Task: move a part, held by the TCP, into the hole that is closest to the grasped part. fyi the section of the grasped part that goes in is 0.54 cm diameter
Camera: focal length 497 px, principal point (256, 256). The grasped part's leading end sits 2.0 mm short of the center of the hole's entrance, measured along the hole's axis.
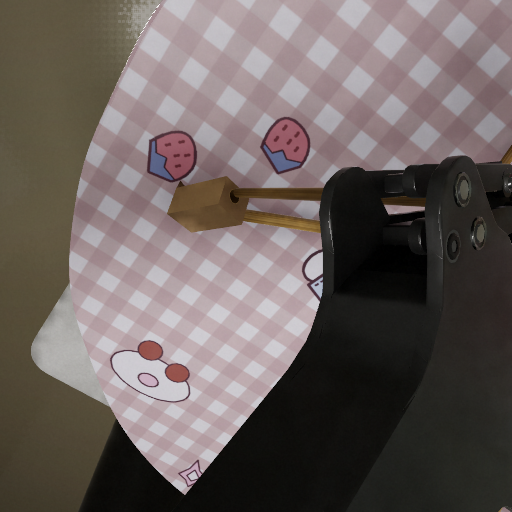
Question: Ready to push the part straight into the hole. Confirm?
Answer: Not yet. Tilt the part's back end 7 degrees up in the image and 18 degrees away from the camera, pivoting on its leading end. Move the part 1.8 mm down in the image. Then slide it straight in.

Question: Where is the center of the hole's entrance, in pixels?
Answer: (234, 196)

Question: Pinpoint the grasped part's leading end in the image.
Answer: (236, 192)

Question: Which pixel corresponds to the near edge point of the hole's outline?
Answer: (230, 197)

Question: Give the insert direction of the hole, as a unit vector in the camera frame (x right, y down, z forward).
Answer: [-0.79, 0.08, 0.61]

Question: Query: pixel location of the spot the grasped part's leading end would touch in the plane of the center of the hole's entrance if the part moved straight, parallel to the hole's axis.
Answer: (233, 193)

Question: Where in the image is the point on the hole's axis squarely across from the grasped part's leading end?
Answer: (237, 195)

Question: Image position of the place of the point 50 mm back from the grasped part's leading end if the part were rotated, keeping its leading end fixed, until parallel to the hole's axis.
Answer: (315, 176)

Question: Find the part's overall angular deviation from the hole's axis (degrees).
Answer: 19 degrees
